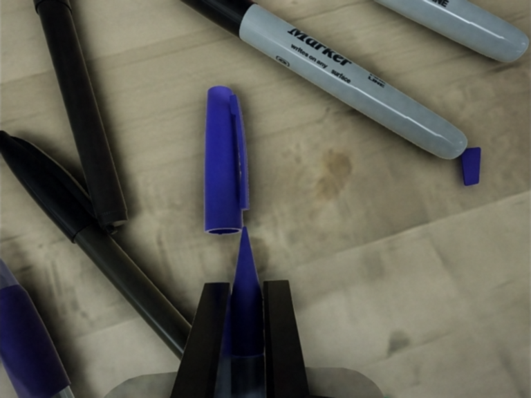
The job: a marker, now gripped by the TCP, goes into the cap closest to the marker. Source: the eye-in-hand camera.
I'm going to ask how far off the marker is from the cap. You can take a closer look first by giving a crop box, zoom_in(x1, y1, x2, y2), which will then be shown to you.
zoom_in(160, 170, 320, 330)
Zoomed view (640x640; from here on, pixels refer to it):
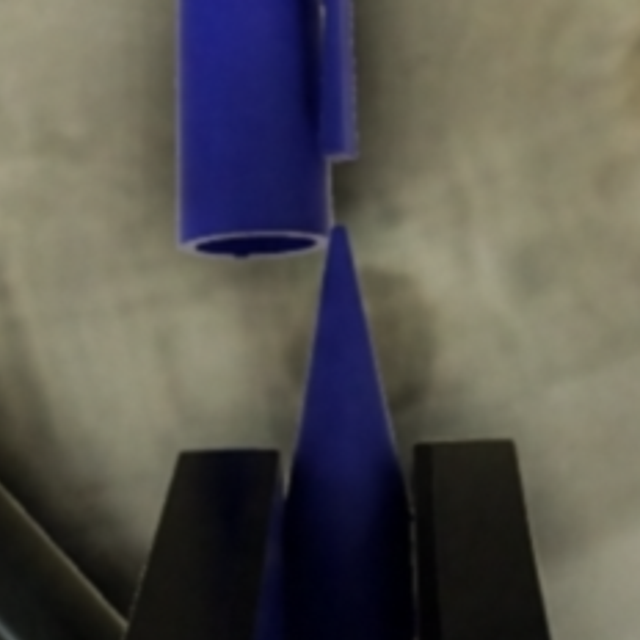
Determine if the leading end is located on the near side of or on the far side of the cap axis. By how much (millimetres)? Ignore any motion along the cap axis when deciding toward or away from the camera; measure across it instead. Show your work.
Leading end at [338, 225], cap at [256, 245]
Gap along the axis ≈ 0.4 mm
Pushed straight in, it lands at [338, 220]
Its miss has a component of 21.8 px to the near side
Scale that way ≈ 2.3 px/mm
Offset = 21.8 / 2.3 = 9.5 mm
Answer: 9.5 mm to the near side
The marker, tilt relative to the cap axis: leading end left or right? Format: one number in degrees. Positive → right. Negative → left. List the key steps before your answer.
Leading end at [338, 225]
20 mm back along its center line: [347, 527]
If it were straight, that would be at [352, 527]
The difference has a component of 4.7 px left
At about 15.32 px/mm, that's 4.7 / 15.32 = 0.3 mm
Its rear end leans asin(0.3 / 20) = 1° that way, so its leading end points right
Answer: 1
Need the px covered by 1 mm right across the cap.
13.2
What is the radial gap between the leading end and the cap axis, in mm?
11.2
